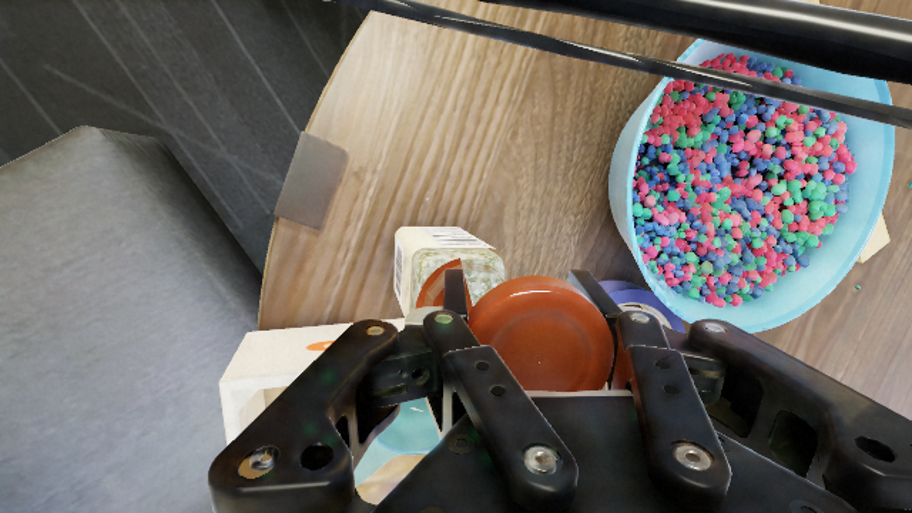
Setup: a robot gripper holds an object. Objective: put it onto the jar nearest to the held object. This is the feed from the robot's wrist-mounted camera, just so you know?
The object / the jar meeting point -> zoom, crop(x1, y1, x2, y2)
crop(360, 200, 630, 470)
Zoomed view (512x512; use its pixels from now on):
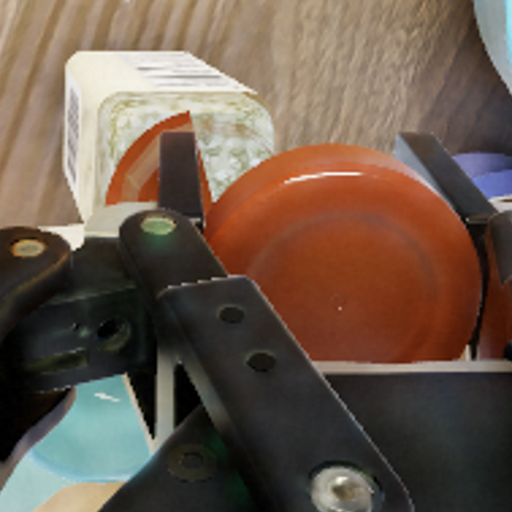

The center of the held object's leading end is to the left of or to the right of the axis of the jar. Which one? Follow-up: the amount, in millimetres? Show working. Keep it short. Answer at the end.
Leading end at (323, 271), jar at (217, 220)
Gap along the axis ≈ 36.3 mm
Pushed straight on, it lands at (252, 203)
Its miss has a component of 35.2 px to the right
Scale that way ≈ 4.66 px/mm
Offset = 35.2 / 4.66 = 7.6 mm
Answer: Right, 7.6 mm

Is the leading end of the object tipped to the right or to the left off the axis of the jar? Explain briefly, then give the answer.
Leading end at (323, 271)
10 mm back along its center line: (336, 298)
If it were straight, that would be at (349, 296)
The difference has a component of 12.6 px to the left
At about 6.02 px/mm, that's 12.6 / 6.02 = 2.1 mm
Its rear end leans asin(2.1 / 10) = 12° that way, so its leading end points to the right
Answer: Right

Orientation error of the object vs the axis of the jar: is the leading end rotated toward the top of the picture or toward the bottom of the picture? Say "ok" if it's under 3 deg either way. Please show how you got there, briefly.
Leading end at (323, 271)
10 mm back along its center line: (336, 298)
If it were straight, that would be at (349, 296)
The difference has a component of 1.4 px toward the bottom of the picture
At about 5.99 px/mm, that's 1.4 / 5.99 = 0.2 mm
Its rear end leans asin(0.2 / 10) = 1° that way, so its leading end points toward the top of the picture
Answer: ok

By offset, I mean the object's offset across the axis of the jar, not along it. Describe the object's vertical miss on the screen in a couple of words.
Too far up

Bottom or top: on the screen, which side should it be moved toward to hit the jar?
bottom

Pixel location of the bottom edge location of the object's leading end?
(318, 390)

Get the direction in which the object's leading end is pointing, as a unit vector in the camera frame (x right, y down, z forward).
[-0.04, -0.24, 0.97]

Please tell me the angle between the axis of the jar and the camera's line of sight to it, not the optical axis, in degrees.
26 deg
